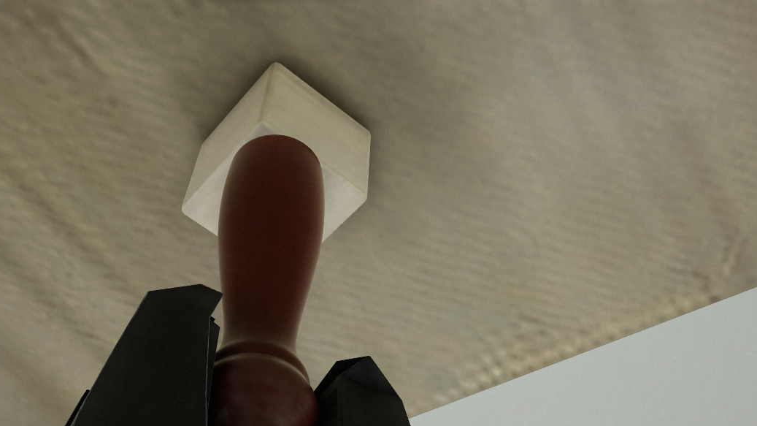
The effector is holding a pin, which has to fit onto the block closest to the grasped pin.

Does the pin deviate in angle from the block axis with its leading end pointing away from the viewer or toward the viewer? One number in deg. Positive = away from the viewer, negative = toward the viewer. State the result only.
1

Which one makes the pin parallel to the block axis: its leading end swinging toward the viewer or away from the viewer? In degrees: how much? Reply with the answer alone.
toward, 1 degree

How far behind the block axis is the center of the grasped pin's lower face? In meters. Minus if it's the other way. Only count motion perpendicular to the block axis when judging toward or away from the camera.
-0.0145

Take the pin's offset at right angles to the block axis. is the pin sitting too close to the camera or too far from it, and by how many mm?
too close to the camera, 14.5 mm
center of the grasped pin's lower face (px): (276, 172)
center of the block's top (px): (272, 207)
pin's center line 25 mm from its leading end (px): (268, 250)
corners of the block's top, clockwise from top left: (260, 122), (369, 200), (283, 282), (178, 213)
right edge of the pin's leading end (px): (322, 179)
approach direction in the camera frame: [0.05, -0.62, 0.79]
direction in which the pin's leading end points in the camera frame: [0.03, -0.61, 0.79]
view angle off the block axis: 35 degrees
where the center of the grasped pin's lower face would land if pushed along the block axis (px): (279, 148)
